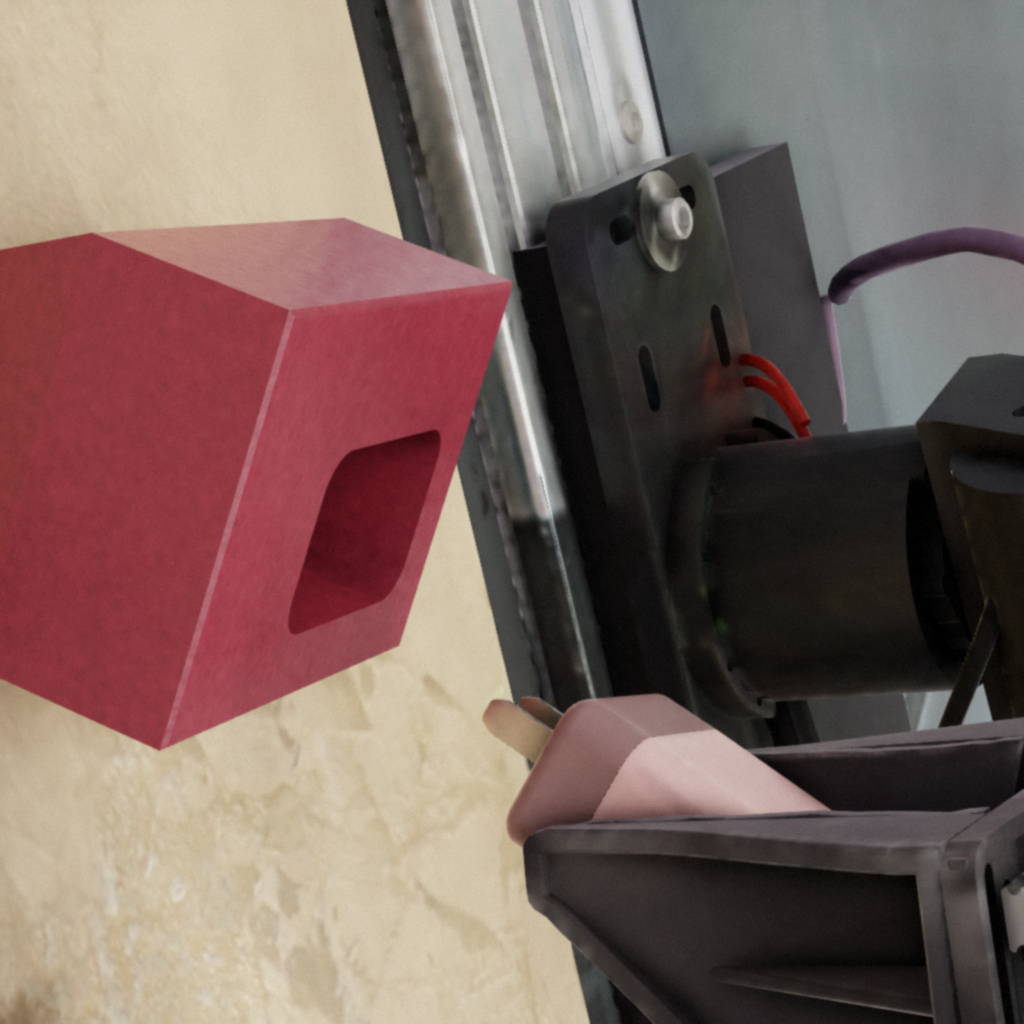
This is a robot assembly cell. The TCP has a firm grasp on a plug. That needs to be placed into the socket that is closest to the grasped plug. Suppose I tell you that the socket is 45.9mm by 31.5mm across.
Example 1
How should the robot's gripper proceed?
Tilt the plug's tail end 10 degrees toward the top of the picture and 5 degrees further from the camera, pivoting on its leading end. Roll it 7 degrees anticlockwise, as seen from its tail end. Move the plug 18 mm toward the top of the picture and 26 mm nearer to the camera. Then slide it straight in.
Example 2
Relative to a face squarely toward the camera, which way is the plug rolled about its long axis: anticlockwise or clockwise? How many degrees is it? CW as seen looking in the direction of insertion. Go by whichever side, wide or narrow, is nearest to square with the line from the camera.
Anticlockwise, 15 degrees
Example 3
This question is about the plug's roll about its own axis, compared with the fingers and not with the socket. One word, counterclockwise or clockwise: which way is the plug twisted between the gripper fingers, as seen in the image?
clockwise
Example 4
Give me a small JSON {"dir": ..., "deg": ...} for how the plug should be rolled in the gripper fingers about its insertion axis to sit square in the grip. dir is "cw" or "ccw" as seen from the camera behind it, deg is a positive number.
{"dir": "ccw", "deg": 12}
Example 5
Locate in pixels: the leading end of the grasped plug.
(503, 706)
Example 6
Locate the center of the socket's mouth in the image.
(367, 529)
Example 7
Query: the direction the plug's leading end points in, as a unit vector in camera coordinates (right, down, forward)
[-0.78, -0.51, 0.37]
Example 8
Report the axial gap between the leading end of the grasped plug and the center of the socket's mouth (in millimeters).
26 mm
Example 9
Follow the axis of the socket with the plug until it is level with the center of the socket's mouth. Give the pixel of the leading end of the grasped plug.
(370, 650)
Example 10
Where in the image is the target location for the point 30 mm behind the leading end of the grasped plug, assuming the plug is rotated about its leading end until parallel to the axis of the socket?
(663, 775)
